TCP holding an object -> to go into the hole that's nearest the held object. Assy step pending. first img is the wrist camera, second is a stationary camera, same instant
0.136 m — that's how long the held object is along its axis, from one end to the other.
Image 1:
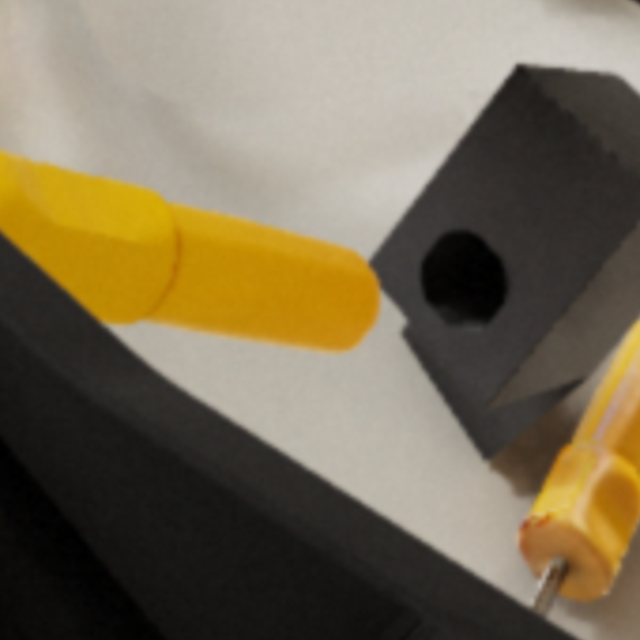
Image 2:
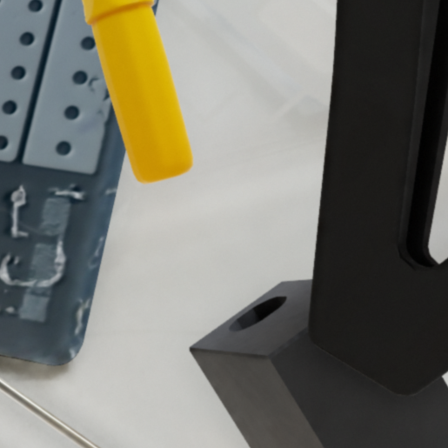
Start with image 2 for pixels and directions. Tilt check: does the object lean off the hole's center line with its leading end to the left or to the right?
Left

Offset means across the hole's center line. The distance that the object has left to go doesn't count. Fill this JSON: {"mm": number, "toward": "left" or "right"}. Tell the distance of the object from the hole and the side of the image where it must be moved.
{"mm": 1.2, "toward": "right"}

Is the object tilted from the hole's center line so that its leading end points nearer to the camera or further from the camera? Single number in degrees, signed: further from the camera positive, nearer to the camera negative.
-4

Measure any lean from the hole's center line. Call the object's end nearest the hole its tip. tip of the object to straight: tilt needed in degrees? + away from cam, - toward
+4°

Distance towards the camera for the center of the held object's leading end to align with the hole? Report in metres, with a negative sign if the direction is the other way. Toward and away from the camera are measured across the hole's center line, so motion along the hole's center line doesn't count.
-0.0026

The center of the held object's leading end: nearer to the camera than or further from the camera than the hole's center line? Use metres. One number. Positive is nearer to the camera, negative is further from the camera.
+0.0026

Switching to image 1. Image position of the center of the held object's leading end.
[352, 303]

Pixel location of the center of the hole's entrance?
[462, 280]

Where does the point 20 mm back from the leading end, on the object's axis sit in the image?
[218, 274]

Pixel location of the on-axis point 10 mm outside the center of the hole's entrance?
[424, 286]

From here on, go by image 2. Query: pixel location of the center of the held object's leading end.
[167, 179]

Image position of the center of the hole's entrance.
[257, 313]

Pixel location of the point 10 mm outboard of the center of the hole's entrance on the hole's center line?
[230, 269]

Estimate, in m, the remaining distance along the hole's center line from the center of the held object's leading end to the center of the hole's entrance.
0.0307 m

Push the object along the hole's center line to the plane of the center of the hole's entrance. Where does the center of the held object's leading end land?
[253, 319]

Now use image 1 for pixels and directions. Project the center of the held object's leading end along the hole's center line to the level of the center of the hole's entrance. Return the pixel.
[482, 280]

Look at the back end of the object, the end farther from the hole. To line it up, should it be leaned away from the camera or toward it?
Toward it

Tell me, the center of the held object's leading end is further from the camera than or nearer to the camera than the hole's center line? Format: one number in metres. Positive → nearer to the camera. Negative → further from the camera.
+0.0028

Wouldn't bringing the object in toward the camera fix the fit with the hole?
No

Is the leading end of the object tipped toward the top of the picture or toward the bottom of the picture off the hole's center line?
Down
